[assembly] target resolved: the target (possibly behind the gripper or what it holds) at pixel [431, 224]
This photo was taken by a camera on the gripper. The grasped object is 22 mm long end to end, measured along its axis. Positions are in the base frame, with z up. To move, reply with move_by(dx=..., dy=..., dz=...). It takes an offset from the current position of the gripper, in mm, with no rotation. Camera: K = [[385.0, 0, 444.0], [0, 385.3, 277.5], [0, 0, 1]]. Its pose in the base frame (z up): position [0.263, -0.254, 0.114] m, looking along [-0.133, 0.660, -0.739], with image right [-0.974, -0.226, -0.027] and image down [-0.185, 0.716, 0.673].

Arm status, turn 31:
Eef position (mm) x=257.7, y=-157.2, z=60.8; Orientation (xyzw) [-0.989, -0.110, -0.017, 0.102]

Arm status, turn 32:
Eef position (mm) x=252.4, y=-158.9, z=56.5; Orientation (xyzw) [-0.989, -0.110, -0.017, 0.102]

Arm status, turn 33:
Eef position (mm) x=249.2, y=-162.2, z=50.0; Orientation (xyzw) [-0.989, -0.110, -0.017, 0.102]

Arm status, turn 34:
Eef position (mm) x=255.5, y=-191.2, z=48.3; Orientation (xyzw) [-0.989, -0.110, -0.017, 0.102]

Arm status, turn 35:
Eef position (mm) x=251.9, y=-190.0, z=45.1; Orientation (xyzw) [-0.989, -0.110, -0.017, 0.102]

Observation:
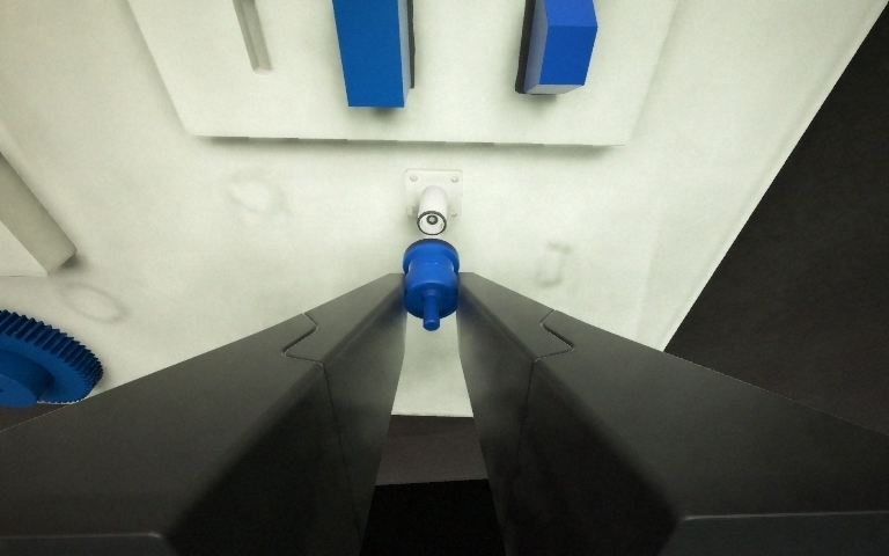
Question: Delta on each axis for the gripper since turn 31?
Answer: x=-5.8, y=-32.8, z=-15.7
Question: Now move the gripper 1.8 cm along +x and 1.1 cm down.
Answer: move_by(dx=18.0, dy=0.0, dz=-11.0)
